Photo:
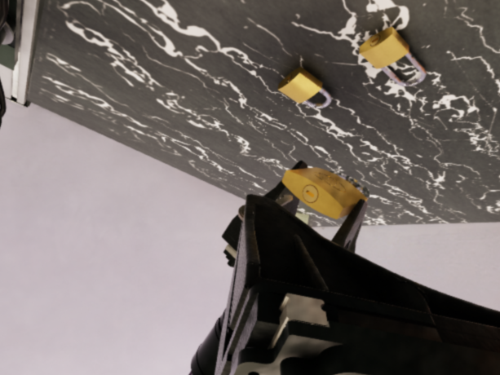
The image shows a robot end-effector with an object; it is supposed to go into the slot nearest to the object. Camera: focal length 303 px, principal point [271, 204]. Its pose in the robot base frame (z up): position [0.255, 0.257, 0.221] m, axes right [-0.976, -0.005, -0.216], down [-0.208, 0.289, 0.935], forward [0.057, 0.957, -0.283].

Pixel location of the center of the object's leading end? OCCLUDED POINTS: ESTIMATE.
[291, 196]
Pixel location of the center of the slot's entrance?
[310, 193]
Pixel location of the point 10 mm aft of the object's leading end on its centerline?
[282, 201]
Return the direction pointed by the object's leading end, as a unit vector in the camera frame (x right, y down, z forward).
[0.56, -0.31, 0.77]
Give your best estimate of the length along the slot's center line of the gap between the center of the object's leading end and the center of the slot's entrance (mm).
22.2 mm
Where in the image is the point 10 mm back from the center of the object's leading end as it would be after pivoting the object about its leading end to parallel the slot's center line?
[281, 198]
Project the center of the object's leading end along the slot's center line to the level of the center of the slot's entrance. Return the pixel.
[311, 192]
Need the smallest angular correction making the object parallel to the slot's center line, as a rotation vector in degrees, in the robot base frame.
[7, 7, 3]
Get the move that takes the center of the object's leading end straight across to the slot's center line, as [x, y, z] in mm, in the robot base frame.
[0.7, 1.2, 0.9]
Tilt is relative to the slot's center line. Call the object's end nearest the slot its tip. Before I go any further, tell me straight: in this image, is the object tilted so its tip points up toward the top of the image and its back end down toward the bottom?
Yes
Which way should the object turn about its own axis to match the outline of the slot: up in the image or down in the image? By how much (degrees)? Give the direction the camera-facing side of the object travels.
Hard to tell from this view: probably between 10° up and 23° down. A closer look or another angle would help.
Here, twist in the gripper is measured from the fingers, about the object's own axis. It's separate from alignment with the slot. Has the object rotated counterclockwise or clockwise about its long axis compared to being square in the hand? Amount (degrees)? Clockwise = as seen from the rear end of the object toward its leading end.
Unclear from this view: somewhere between 20° clockwise and 14° counterclockwise. I'd look again from closer, or from another side.
